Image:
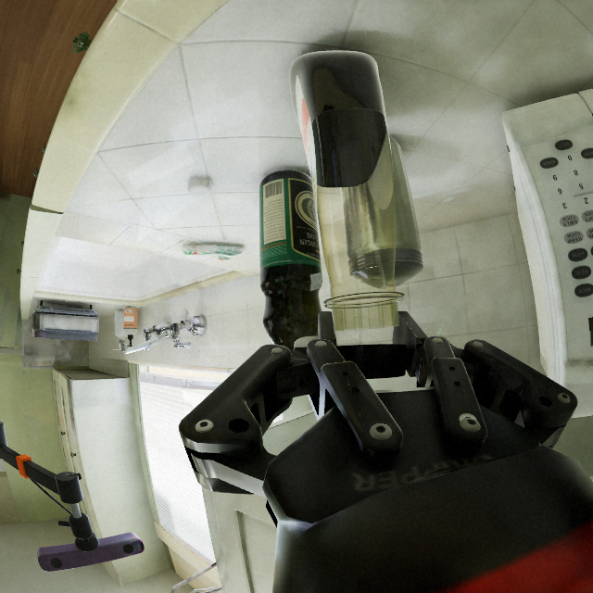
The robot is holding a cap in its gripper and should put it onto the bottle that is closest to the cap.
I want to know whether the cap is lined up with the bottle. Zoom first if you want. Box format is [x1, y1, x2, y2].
[300, 280, 410, 390]
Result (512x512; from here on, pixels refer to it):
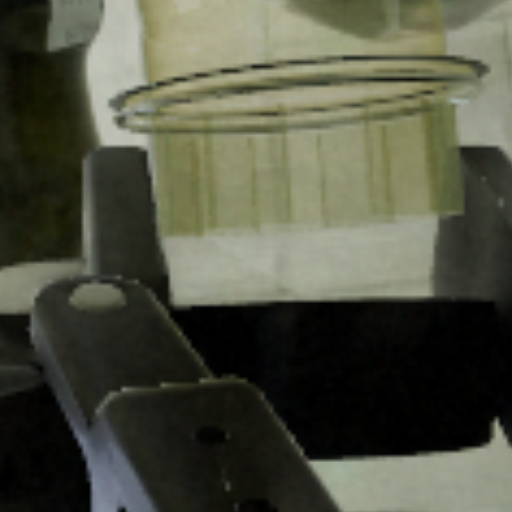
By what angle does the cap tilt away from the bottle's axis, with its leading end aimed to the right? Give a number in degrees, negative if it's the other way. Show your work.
Leading end at [315, 308]
10 mm back along its center line: [316, 397]
If it were straight, that would be at [321, 396]
The difference has a component of 4.6 px to the left
At about 8.94 px/mm, that's 4.6 / 8.94 = 0.5 mm
Its back end leans asin(0.5 / 10) = 3° that way, so its leading end points to the right
Answer: 3
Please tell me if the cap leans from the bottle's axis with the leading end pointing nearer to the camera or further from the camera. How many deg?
4 degrees further
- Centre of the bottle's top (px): [309, 226]
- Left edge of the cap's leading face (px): [135, 312]
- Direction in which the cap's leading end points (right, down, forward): [0.01, -0.98, 0.22]
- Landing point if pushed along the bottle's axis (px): [309, 226]
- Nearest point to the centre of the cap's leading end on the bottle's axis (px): [315, 308]
